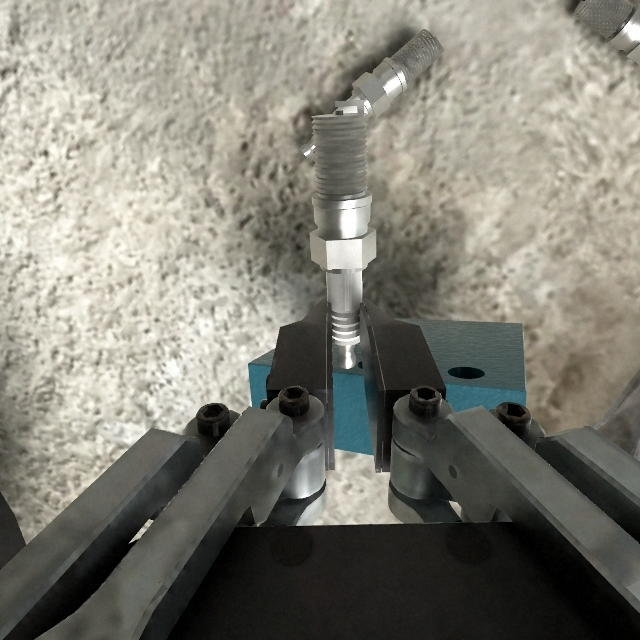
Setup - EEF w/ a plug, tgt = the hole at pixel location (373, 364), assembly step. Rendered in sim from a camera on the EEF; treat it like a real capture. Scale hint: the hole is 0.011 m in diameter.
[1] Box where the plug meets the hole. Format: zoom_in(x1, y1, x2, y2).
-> zoom_in(250, 260, 450, 460)
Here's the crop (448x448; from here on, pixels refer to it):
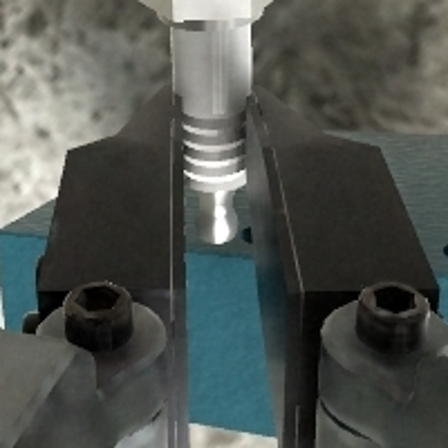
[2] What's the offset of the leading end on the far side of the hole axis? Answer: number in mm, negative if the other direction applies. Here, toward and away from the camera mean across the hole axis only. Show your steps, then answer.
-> Leading end at (216, 232), hole at (275, 234)
Gap along the axis ≈ 3.2 mm
Pushed straight in, it lands at (217, 253)
Its miss has a component of 17.6 px closer to the camera
Scale that way ≈ 2.24 px/mm
Offset = 17.6 / 2.24 = 7.9 mm
=> -7.9
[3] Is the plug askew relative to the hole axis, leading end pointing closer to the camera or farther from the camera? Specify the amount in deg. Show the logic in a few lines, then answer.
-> If it were straight, the plug would be seen about 71° from end-on
It's seen about 56° from end-on
Its back end leans 71 - 56 = 15° closer to the camera, so its leading end points farther from the camera
=> 15° farther
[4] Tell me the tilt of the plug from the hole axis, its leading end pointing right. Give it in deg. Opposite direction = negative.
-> -1
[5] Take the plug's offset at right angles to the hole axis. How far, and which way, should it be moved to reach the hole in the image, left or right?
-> 8.7 mm right
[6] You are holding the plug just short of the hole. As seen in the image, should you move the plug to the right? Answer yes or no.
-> Yes
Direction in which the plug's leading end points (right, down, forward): [0.06, 0.88, 0.47]
